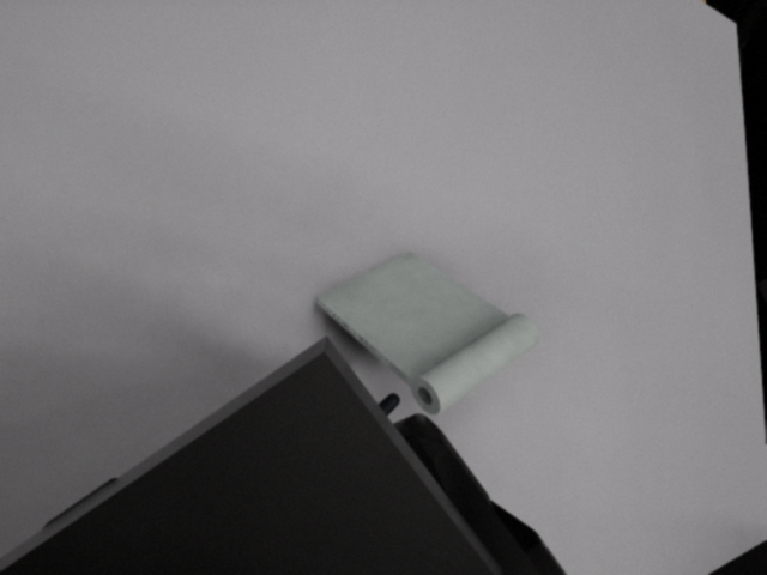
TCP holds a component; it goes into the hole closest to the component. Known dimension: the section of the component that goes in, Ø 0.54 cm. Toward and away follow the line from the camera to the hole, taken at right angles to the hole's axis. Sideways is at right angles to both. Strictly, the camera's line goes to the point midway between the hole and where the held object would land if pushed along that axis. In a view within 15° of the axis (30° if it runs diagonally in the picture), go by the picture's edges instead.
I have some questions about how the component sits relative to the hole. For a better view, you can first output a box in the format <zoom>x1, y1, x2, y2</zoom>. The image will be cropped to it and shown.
<zoom>360, 330, 480, 450</zoom>
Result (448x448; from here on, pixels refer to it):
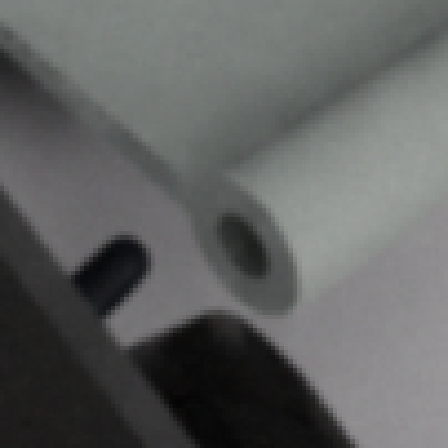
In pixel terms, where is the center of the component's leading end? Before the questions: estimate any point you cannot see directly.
x=141, y=245
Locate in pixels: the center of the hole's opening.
x=242, y=246
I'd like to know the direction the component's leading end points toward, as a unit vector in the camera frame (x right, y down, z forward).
[0.72, -0.64, 0.27]
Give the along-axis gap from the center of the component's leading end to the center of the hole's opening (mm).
10.3
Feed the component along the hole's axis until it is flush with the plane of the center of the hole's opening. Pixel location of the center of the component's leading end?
x=235, y=184
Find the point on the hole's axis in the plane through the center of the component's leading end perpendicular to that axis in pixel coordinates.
x=150, y=307
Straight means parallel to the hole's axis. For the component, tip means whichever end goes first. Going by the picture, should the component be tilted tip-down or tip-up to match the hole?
tip-down
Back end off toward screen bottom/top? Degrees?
Toward screen bottom, 11°
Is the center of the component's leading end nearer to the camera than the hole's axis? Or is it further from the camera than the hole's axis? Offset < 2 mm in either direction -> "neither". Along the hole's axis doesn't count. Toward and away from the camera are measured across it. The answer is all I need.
Nearer
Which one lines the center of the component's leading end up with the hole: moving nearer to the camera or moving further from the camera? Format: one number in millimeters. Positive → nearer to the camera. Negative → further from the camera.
-4.5
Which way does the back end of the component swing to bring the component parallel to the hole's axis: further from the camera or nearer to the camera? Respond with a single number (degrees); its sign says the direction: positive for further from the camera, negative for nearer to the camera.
-18
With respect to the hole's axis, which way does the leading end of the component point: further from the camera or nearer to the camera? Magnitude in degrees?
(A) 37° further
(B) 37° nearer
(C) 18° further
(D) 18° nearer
D
